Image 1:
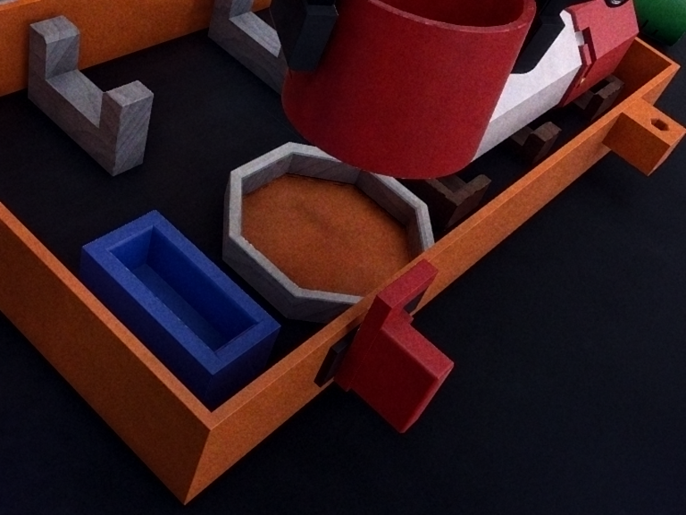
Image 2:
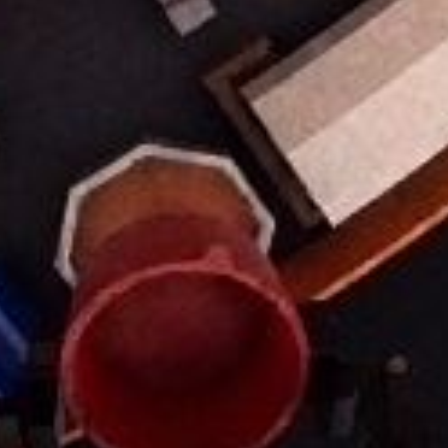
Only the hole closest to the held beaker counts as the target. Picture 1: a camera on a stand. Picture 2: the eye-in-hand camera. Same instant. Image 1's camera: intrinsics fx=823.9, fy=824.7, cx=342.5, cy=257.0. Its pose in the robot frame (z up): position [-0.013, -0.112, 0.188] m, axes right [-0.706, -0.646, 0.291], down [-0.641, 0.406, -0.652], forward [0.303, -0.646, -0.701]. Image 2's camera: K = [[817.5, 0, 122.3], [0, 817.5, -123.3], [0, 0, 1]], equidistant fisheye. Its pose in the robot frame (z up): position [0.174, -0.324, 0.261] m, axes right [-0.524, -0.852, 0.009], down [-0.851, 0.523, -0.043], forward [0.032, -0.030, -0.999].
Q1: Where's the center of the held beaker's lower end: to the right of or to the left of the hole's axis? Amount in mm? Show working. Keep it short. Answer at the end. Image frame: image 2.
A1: Leading end at (177, 307), hole at (165, 247)
Gap along the axis ≈ 41.7 mm
Pushed straight in, it lands at (167, 248)
Its miss has a component of 2.0 px to the right
Scale that way ≈ 3.15 px/mm
Offset = 2.0 / 3.15 = 0.6 mm
Answer: right, 0.6 mm

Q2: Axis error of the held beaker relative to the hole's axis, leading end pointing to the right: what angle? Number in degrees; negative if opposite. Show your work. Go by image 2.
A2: Leading end at (177, 307)
30 mm back along its center line: (182, 352)
If it were straight, that would be at (185, 362)
The difference has a component of 1.6 px to the left
At about 4.25 px/mm, that's 1.6 / 4.25 = 0.4 mm
Its tail end leans asin(0.4 / 30) = 1° that way, so its leading end points to the right
Answer: 1

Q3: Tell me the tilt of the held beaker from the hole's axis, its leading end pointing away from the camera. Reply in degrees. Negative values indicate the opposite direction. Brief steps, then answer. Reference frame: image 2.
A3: Leading end at (177, 307)
30 mm back along its center line: (182, 352)
If it were straight, that would be at (185, 362)
The difference has a component of 10.4 px nearer to the camera
At about 3.41 px/mm, that's 10.4 / 3.41 = 3.0 mm
Its tail end leans asin(3.0 / 30) = 6° that way, so its leading end points further from the camera
Answer: 6

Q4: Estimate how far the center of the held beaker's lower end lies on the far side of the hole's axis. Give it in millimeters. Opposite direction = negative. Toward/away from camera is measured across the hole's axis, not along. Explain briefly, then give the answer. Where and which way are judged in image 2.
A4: Image 2: leading end at (177, 307), hole at (165, 247)
Image 1: leading end at (381, 116), hole at (335, 218)
Let g be the gap along the axis, d the offset away from image 2's camera, and s the offset to the right in image 2
s ≈ 0.6 mm
In image 2 it looks 17.3 mm out along the axis: 0.4 g + 0.92 d = 17.3
In image 1 it looks 30.8 mm out along the axis: 0.74 g - 0.52 d + 0.43 s = 30.8
Solving: g = 41.7 mm, d = 0.7 mm
Answer: 0.7

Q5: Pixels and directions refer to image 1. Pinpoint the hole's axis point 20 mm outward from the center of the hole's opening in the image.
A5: (354, 172)

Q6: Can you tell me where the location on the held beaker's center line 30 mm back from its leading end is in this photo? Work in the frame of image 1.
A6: (412, 17)

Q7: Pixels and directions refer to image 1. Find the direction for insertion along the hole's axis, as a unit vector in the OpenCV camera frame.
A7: [-0.29, 0.65, 0.70]

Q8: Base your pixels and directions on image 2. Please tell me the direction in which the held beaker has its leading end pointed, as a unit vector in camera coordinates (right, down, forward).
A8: [0.02, 0.14, 0.99]

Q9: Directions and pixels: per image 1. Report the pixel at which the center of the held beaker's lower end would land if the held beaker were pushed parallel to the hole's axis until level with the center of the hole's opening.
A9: (337, 219)

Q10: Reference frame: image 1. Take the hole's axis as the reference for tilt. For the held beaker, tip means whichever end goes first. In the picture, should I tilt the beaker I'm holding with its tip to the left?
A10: Yes

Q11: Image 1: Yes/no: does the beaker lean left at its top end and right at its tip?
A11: yes
